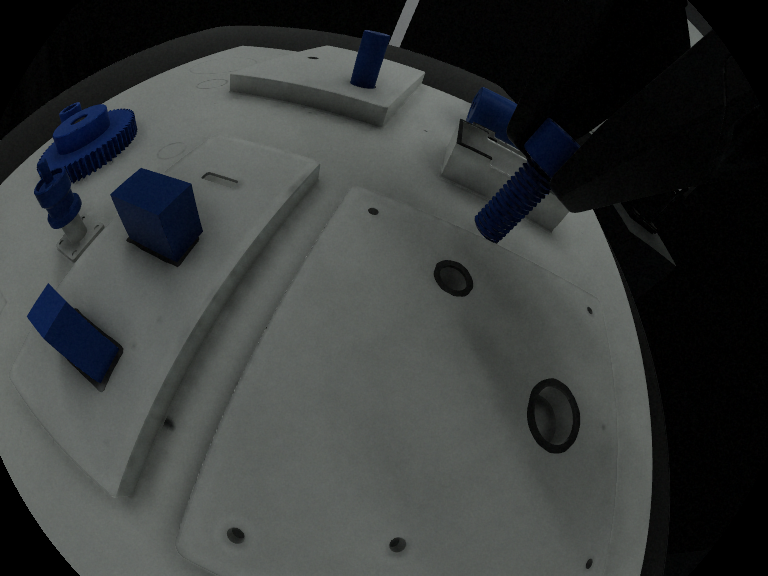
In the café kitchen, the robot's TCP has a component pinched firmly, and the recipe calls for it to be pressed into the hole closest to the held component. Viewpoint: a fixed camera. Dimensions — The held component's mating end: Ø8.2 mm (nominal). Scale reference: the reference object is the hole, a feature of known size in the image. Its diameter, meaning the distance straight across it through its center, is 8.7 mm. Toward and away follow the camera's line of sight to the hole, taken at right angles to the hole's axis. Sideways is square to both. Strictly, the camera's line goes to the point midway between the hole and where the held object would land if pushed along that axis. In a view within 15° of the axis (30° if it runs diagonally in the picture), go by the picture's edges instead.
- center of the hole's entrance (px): x=454, y=277
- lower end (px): x=486, y=229
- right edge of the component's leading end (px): x=499, y=242
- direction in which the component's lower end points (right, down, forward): [-0.43, 0.51, 0.75]
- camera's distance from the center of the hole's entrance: 8.3 cm
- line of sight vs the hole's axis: 46 deg
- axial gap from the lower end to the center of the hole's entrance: 21 mm
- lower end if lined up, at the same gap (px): x=492, y=226
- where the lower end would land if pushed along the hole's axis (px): x=448, y=281
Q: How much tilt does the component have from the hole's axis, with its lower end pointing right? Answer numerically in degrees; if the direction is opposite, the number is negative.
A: -8
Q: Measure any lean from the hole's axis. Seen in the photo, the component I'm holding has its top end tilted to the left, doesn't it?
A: No
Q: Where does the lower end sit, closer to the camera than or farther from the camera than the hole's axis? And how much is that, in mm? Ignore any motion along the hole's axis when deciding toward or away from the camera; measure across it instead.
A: 2 mm closer
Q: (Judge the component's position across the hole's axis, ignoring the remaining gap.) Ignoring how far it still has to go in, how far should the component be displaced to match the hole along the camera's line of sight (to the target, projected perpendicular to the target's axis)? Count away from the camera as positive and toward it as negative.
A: +2 mm
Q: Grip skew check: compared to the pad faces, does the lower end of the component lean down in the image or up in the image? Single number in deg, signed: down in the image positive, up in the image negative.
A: 0
